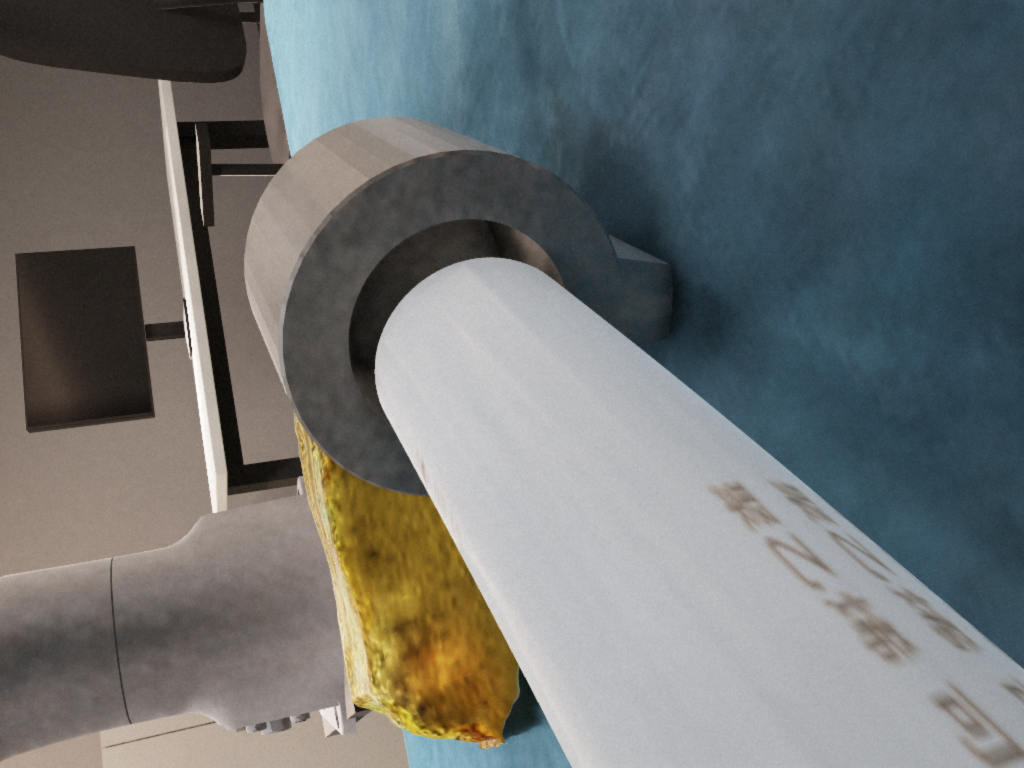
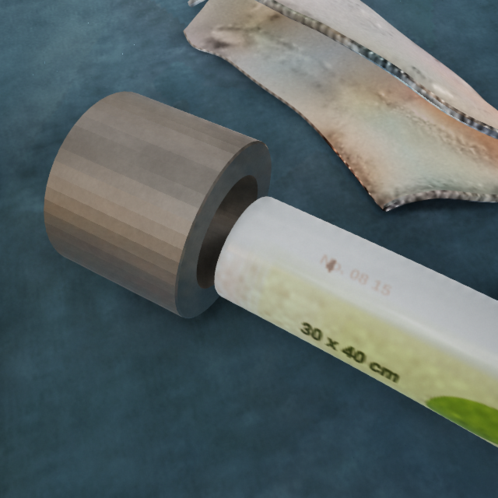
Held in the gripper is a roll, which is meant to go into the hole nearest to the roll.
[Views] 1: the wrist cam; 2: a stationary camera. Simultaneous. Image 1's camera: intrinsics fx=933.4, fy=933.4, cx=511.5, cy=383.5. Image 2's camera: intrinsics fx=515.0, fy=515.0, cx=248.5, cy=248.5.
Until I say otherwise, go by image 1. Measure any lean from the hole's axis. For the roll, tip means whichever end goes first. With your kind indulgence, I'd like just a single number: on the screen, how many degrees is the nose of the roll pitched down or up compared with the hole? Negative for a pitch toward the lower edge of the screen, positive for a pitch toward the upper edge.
+3.2°
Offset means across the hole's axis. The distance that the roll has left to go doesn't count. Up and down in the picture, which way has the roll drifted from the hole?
Down
